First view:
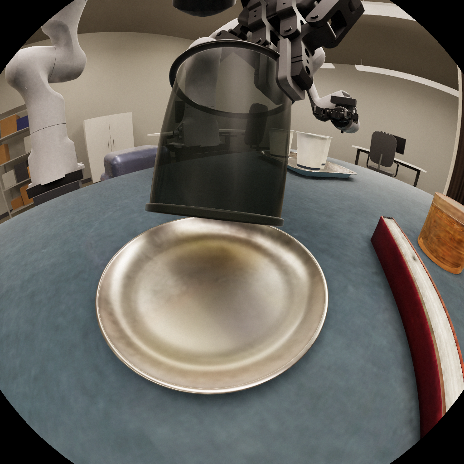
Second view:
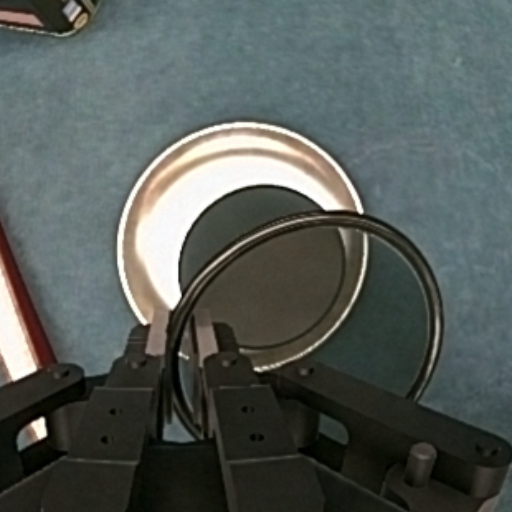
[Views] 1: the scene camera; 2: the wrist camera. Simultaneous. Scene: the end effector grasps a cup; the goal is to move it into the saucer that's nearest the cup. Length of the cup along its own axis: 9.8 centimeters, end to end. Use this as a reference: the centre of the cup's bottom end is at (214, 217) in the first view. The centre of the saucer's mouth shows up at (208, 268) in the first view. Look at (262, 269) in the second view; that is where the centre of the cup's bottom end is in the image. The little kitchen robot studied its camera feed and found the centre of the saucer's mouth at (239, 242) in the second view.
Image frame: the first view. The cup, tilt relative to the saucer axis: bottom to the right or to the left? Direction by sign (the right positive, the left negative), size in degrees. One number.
-8
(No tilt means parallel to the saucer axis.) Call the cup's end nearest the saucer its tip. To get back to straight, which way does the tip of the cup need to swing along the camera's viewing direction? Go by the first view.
Away from the camera
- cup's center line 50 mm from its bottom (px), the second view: (286, 306)
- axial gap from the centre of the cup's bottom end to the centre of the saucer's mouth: 22.3 mm
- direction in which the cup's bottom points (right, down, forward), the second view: [0.00, -0.25, 0.97]
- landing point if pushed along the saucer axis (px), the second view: (265, 273)
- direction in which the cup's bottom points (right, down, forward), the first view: [-0.12, 0.99, 0.08]
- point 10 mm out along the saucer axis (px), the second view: (237, 239)
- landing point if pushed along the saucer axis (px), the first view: (214, 247)
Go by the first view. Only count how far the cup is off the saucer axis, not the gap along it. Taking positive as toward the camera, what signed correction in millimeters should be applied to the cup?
+21.5 mm
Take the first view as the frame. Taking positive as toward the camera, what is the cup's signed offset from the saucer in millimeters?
-21.5 mm
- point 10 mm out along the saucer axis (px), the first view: (207, 255)
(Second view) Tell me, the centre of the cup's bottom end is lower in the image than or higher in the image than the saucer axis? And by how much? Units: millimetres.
lower, 17.3 mm
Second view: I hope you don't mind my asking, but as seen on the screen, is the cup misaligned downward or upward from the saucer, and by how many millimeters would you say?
Downward, 17.3 mm
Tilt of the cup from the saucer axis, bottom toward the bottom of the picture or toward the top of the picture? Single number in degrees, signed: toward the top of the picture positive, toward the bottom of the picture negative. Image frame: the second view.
23
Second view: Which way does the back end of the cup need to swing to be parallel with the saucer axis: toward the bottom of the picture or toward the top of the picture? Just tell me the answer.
up
